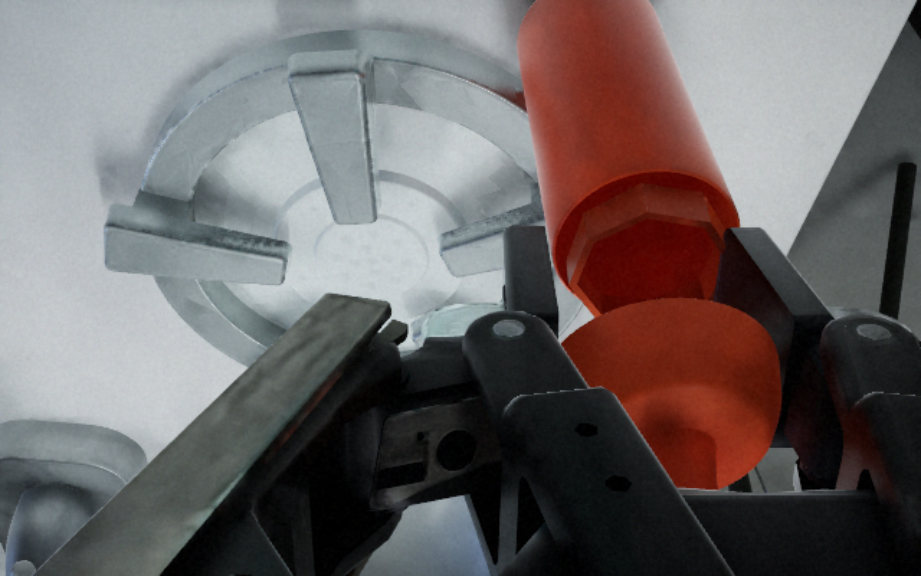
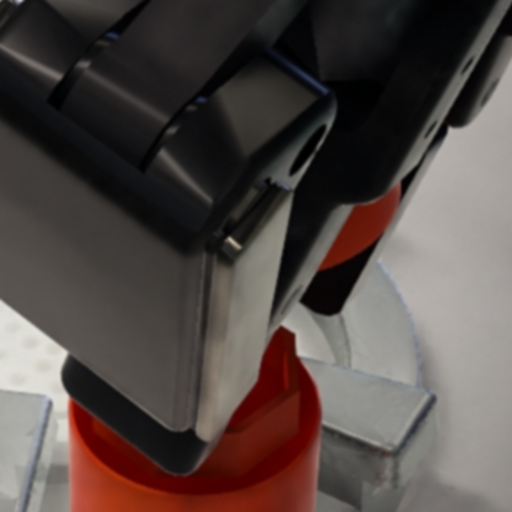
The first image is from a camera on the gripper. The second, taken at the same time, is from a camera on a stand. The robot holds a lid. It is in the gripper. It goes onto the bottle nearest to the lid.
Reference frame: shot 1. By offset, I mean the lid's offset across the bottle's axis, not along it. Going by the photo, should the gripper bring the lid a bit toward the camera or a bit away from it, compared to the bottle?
A bit away from the camera, 8 mm.
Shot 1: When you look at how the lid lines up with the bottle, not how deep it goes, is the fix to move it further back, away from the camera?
Yes
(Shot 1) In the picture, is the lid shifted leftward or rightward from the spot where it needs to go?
It's shifted leftward.
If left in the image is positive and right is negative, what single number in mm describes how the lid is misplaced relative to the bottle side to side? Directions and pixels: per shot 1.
+2 mm
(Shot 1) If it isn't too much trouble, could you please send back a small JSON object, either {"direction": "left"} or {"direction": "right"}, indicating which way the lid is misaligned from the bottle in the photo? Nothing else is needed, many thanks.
{"direction": "left"}
